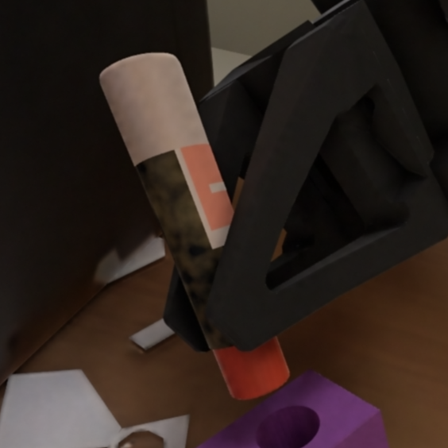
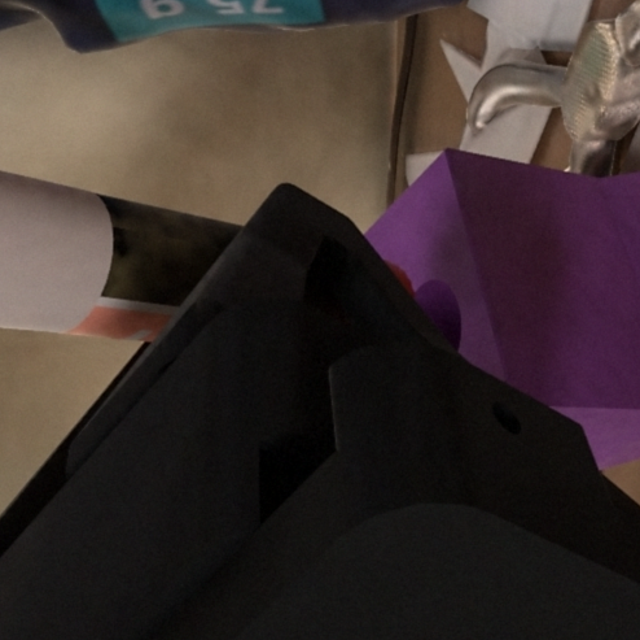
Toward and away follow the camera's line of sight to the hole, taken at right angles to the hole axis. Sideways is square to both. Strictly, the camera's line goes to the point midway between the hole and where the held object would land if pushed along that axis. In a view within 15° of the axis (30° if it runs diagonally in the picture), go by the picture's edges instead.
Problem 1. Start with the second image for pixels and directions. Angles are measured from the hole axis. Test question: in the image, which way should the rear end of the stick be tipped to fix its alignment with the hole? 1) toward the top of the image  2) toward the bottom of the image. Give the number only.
2
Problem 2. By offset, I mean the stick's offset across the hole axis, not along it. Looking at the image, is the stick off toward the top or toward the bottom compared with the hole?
It's off toward the top of the image.
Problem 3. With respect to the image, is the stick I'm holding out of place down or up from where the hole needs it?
up
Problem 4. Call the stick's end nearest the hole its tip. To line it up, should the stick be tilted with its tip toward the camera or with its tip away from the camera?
Tilt it 18° with its tip toward the camera.
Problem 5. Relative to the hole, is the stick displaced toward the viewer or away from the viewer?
Toward the viewer
